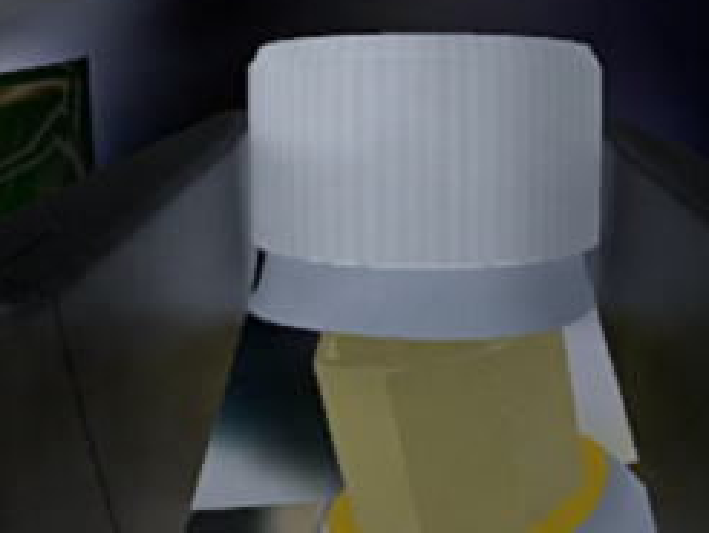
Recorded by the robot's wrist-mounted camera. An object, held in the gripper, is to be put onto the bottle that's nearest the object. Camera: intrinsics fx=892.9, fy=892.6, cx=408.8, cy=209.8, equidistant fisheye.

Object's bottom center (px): (425, 296)
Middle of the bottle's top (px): (434, 322)
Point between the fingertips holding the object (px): (410, 160)
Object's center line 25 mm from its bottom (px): (425, 61)
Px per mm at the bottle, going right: 8.2
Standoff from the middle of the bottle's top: 6.7 mm
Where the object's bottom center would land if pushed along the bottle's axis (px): (437, 354)
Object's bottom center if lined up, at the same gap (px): (424, 270)
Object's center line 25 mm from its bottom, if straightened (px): (377, 66)
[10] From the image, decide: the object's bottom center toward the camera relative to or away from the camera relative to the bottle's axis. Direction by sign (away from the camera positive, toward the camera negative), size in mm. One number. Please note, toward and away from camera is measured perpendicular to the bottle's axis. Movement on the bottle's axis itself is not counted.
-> -11.7
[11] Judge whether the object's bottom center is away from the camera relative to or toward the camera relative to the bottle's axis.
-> Toward
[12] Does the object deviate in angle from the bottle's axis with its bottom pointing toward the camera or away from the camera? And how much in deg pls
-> Toward, 4°
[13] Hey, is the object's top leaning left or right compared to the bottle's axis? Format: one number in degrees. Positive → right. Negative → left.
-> 11
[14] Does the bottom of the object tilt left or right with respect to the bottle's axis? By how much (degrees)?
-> Left, 11°
